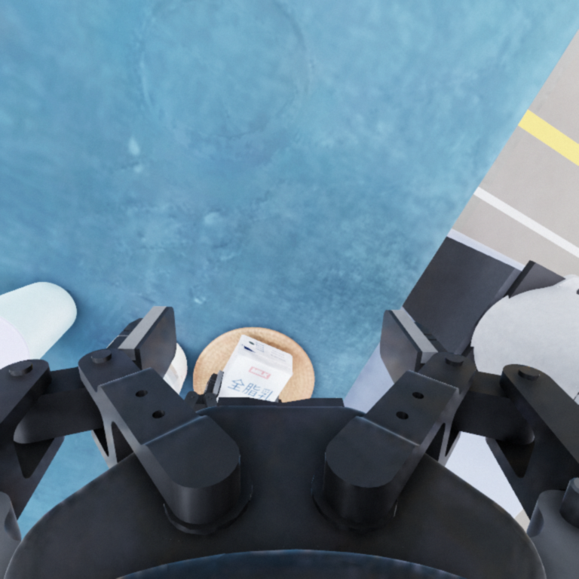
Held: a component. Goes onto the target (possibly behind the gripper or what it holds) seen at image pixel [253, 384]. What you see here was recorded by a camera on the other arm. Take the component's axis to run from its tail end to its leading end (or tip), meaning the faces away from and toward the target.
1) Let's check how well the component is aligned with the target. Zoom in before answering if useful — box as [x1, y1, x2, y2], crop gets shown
[160, 260, 370, 470]
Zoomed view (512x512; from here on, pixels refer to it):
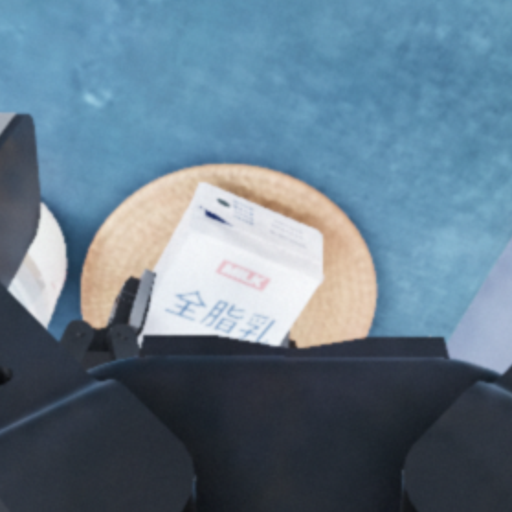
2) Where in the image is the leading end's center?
x=216, y=283
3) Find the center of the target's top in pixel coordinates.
x=228, y=304
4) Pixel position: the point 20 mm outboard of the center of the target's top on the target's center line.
x=225, y=327
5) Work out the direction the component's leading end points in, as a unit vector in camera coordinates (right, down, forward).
[0.01, -0.44, 0.90]
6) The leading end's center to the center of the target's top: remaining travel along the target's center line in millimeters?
9.2 mm
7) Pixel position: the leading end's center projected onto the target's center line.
x=227, y=314
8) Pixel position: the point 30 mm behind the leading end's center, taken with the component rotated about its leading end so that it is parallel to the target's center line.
x=211, y=319
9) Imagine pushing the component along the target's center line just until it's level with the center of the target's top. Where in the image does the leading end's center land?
x=217, y=273
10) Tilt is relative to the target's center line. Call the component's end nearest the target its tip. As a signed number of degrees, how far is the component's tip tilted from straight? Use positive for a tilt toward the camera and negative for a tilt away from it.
+7°
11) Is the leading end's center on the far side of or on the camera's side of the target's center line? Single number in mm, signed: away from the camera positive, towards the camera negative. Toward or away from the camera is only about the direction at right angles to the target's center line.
-17.9
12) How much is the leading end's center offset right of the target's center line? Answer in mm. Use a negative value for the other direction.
-7.3
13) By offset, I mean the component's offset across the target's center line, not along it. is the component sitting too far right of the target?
no
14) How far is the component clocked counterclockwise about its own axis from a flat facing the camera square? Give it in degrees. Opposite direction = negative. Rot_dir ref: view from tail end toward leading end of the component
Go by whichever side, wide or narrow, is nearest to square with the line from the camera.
-17
